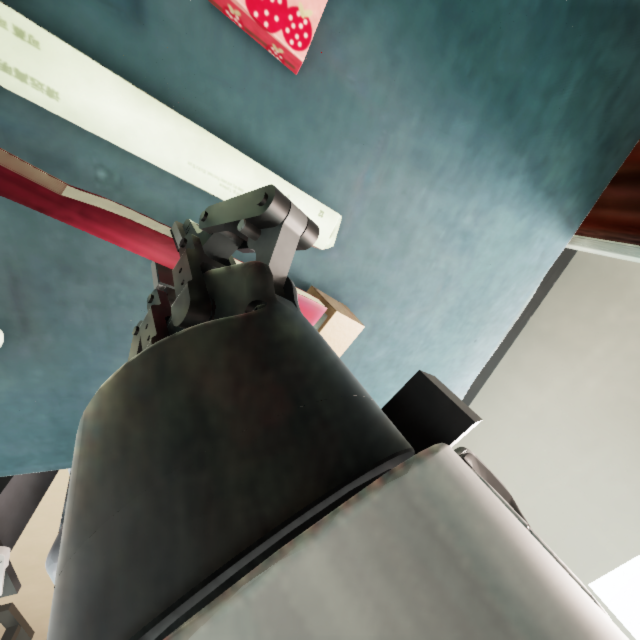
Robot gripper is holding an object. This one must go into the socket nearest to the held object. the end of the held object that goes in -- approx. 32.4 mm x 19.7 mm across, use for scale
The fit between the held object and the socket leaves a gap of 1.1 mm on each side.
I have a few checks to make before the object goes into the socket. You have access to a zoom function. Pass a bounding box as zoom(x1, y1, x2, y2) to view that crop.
zoom(280, 270, 380, 370)
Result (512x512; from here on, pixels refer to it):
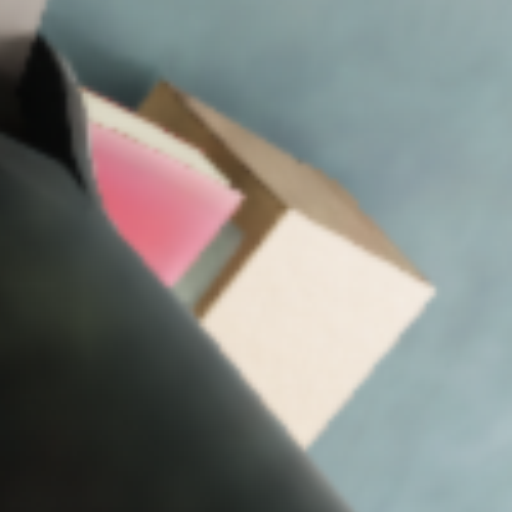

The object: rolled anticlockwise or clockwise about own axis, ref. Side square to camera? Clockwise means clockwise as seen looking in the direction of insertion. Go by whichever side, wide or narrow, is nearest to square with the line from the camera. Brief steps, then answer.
Across its leading end, its midline runs from (130, 286) to (222, 172)
Square to the camera, that would run from (143, 298) to (207, 162)
So it's rolled about 19° clockwise
Answer: clockwise

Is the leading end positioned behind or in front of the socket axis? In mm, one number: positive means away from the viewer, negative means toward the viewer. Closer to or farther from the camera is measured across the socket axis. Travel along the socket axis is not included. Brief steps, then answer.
Leading end at (175, 230), socket at (162, 277)
Gap along the axis ≈ 9.8 mm
Pushed straight in, it lands at (204, 244)
Its miss has a component of 25.0 px toward the viewer
Scale that way ≈ 3.1 px/mm
Offset = 25.0 / 3.1 = 8.1 mm
Answer: -8.1

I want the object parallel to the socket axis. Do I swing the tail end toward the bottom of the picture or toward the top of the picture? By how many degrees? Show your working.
Leading end at (175, 230)
10 mm back along its center line: (145, 216)
If it were straight, that would be at (144, 215)
The difference has a component of 0.4 px toward the bottom of the picture
At about 4.77 px/mm, that's 0.4 / 4.77 = 0.1 mm
Its tail end leans asin(0.1 / 10) = 1° that way, so its leading end points toward the top of the picture
Answer: 1° up

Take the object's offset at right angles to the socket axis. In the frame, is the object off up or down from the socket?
up

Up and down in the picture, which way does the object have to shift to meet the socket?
Down
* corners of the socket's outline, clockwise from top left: (185, 192), (232, 244), (138, 364), (97, 307)
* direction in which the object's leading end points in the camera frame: [0.60, 0.27, 0.75]
